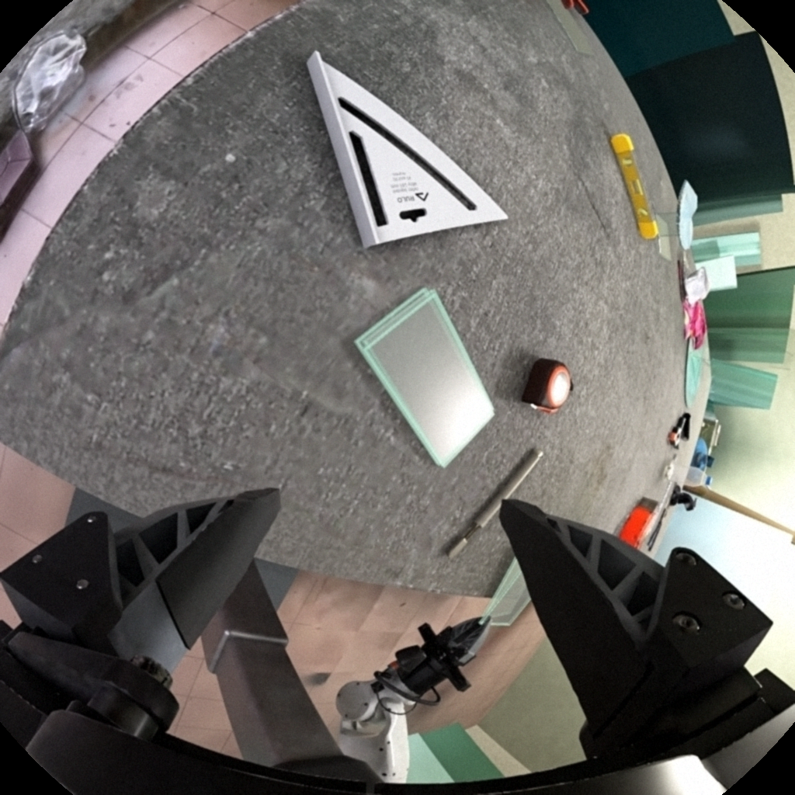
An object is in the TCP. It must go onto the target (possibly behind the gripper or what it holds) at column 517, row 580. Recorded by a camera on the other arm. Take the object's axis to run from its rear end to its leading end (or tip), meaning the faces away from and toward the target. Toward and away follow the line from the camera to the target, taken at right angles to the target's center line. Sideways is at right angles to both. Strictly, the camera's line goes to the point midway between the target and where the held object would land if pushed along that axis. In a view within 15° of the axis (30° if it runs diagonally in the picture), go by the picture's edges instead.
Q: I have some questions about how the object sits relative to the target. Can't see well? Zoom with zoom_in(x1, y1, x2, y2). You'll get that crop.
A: zoom_in(400, 500, 580, 680)
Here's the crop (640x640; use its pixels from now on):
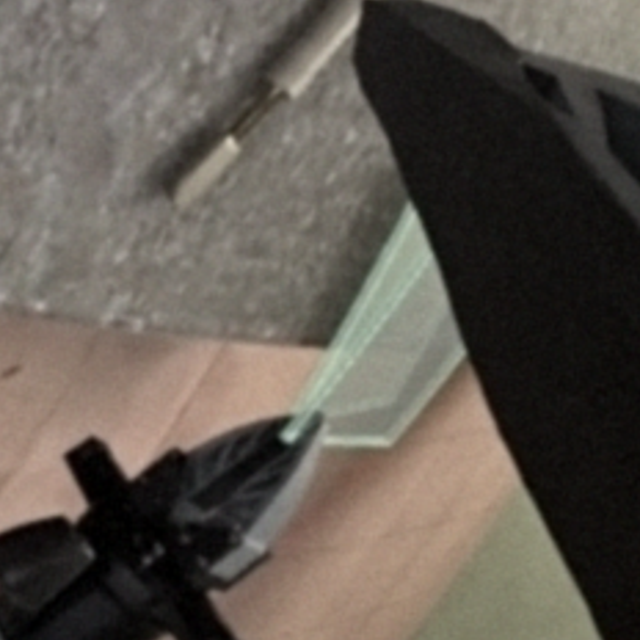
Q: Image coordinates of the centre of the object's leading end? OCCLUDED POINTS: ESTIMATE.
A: (430, 319)
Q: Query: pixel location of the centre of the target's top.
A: (419, 285)
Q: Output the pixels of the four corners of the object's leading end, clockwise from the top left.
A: (478, 170), (570, 195), (385, 440), (275, 439)
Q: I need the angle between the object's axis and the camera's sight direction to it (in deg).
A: 62.6°
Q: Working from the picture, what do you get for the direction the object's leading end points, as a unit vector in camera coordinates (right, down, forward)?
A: [-0.39, -0.25, 0.89]
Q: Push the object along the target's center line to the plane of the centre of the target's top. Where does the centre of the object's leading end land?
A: (402, 301)
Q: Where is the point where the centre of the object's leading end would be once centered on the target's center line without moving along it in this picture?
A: (447, 303)
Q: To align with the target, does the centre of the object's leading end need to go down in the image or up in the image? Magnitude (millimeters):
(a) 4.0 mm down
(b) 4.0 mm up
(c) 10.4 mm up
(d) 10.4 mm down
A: c
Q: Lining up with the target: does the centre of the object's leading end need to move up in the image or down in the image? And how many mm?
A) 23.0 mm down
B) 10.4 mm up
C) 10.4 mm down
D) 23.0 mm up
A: B
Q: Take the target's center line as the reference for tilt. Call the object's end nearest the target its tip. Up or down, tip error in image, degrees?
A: Up 8.9°
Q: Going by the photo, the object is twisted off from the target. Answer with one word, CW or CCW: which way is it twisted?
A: CW
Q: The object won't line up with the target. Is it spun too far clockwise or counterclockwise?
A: It's spun 2.6° too far clockwise.
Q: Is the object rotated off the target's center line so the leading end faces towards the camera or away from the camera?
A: away
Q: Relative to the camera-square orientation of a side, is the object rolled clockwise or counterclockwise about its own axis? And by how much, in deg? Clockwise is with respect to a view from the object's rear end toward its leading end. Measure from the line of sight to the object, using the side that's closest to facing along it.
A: counterclockwise, 19.0°
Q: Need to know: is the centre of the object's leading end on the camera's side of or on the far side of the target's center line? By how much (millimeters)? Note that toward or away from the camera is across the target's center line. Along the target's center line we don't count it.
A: Unclear from this view: somewhere between 13.0 mm to the camera's side and 1.0 mm to the far side. A closer look or another angle would help.
